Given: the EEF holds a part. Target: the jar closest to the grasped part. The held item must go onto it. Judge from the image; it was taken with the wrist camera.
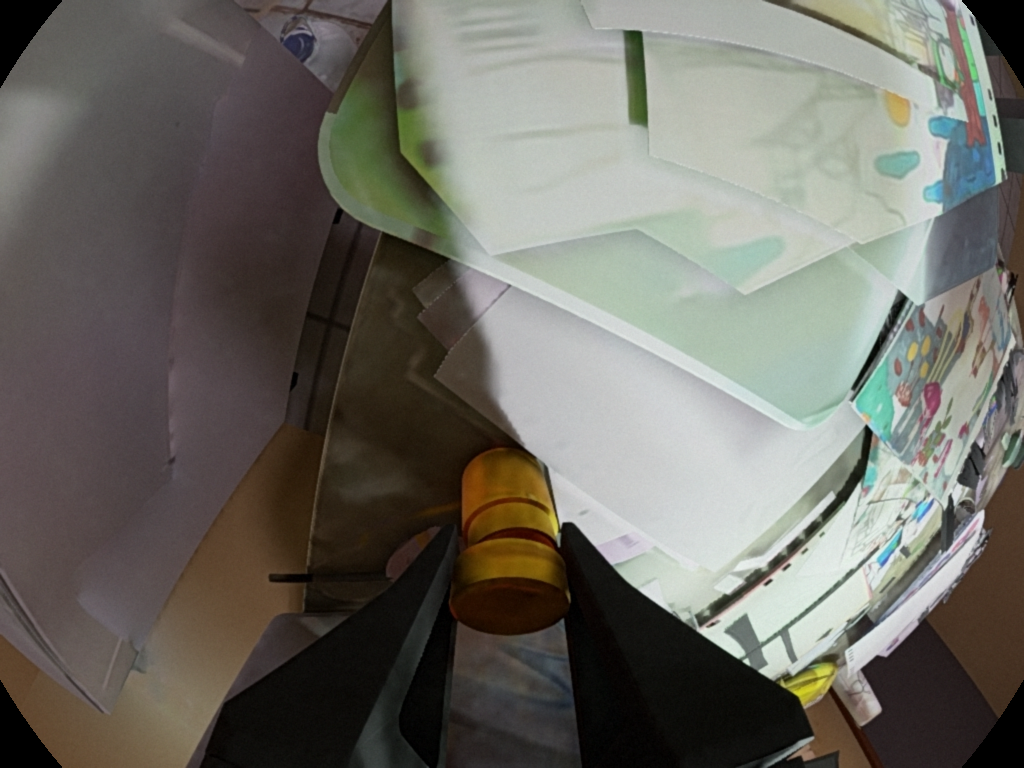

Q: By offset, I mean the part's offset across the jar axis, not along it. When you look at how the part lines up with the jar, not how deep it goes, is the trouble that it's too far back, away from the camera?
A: No
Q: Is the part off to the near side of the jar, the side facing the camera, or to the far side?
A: near
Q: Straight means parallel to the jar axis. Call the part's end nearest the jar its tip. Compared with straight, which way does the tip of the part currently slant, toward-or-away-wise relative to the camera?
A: Toward the camera
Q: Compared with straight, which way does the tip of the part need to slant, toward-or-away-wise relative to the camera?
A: Away from the camera
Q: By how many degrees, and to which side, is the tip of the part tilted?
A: 5° to the right
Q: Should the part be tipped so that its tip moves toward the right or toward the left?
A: Its tip should move toward the left.
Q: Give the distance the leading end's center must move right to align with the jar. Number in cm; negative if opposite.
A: 0.18
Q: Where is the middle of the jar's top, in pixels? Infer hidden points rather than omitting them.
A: (514, 559)
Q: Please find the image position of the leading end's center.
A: (509, 574)
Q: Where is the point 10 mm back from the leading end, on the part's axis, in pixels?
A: (509, 607)
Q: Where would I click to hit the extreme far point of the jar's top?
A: (518, 586)
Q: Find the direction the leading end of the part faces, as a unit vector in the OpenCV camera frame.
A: [-0.01, -0.46, 0.89]
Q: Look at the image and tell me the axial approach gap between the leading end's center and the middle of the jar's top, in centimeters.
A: 0.67 cm
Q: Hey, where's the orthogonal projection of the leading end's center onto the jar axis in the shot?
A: (517, 578)
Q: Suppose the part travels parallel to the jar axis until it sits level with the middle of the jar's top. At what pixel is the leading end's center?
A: (506, 555)
